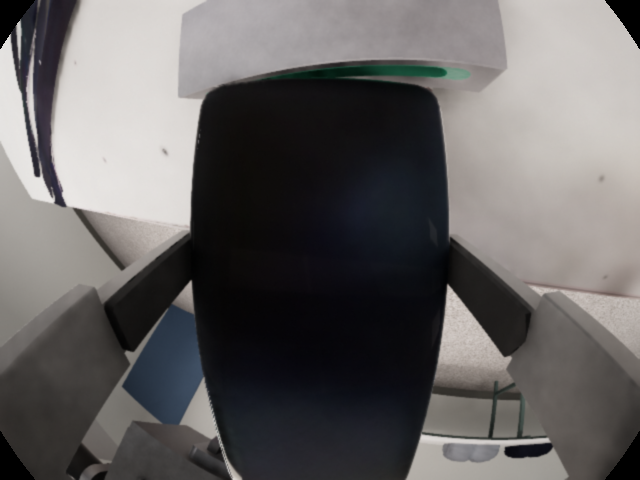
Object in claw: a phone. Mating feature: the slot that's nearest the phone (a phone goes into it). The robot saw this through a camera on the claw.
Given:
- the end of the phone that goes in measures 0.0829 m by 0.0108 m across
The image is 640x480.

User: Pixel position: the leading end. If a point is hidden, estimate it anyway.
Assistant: (320, 80)

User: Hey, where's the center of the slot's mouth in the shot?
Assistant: (318, 74)

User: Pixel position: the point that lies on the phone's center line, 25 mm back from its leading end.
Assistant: (320, 147)

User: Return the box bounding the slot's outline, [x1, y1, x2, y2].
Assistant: [214, 68, 449, 93]

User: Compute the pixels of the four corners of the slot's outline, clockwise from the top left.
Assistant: (214, 91), (449, 68), (445, 78), (233, 93)

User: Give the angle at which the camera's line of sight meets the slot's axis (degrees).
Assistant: 75°

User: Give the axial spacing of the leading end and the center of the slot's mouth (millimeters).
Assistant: 2.1 mm

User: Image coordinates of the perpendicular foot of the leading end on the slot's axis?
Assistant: (318, 80)

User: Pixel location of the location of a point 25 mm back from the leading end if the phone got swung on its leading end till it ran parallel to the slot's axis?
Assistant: (321, 151)

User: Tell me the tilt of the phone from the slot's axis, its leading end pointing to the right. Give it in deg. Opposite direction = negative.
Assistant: 1

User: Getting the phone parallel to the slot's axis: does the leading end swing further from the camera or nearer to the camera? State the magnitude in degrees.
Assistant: Nearer, 20°

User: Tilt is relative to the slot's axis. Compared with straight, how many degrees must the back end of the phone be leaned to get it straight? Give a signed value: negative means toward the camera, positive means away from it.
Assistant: +20°

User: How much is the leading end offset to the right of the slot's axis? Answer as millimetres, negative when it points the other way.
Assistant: 0.6

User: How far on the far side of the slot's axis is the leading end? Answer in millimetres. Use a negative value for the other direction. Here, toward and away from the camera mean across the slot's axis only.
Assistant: 0.5

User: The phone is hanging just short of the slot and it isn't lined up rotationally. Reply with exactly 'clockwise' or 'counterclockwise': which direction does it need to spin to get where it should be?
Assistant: counterclockwise

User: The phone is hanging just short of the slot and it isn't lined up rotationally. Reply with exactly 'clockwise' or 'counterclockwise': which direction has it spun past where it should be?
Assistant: clockwise

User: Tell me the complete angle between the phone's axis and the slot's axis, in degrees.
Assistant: 20°
